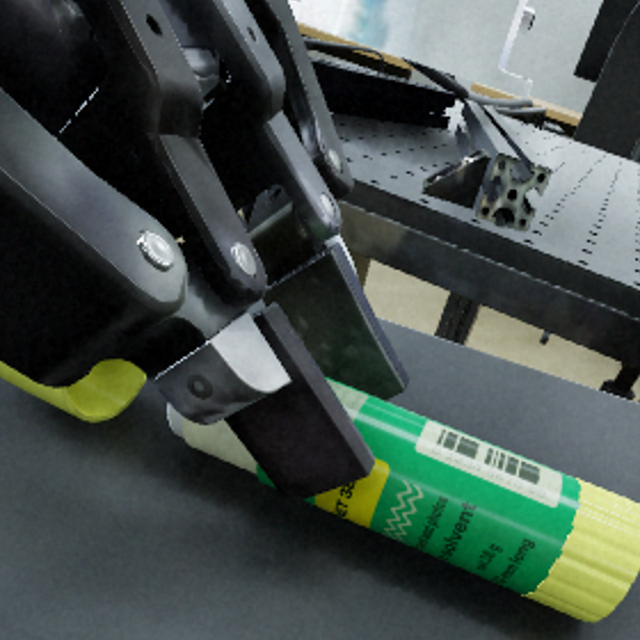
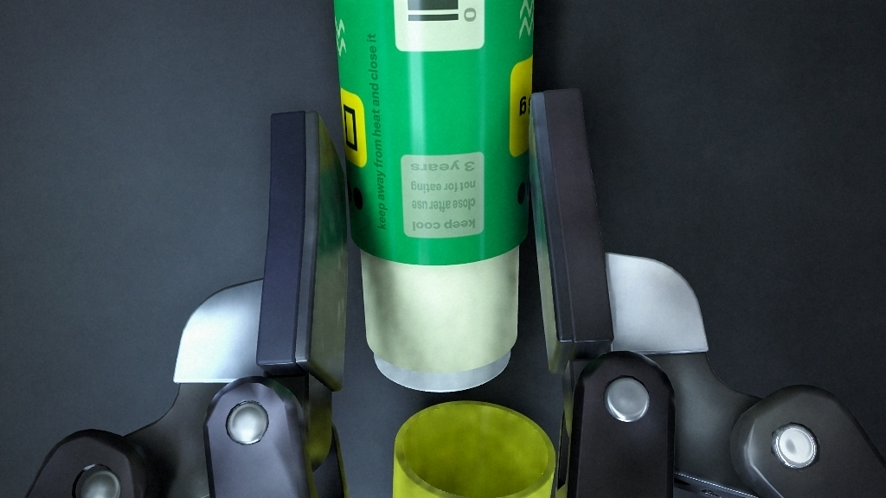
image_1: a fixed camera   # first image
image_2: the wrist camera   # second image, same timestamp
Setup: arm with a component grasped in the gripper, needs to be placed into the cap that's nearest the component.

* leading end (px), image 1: (195, 389)
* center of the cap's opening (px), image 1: (111, 364)
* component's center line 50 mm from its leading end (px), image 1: (377, 465)
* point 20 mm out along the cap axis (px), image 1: (180, 397)
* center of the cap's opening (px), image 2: (475, 447)
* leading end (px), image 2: (442, 355)
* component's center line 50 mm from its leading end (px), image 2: (435, 80)
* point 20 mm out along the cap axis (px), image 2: (483, 357)
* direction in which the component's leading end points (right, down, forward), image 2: [0.02, 0.91, 0.41]
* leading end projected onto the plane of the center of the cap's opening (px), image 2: (436, 439)
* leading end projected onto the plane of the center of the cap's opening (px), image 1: (132, 359)

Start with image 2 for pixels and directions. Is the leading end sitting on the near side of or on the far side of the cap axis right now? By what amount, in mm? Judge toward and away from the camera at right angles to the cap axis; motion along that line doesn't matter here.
far side, 1.3 mm

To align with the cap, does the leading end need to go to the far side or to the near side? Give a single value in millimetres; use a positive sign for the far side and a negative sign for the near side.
-1.3

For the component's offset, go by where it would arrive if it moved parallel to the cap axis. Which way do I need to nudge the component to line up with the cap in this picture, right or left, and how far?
Right, 7.5 mm

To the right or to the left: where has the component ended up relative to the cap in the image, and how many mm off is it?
To the left, 7.5 mm
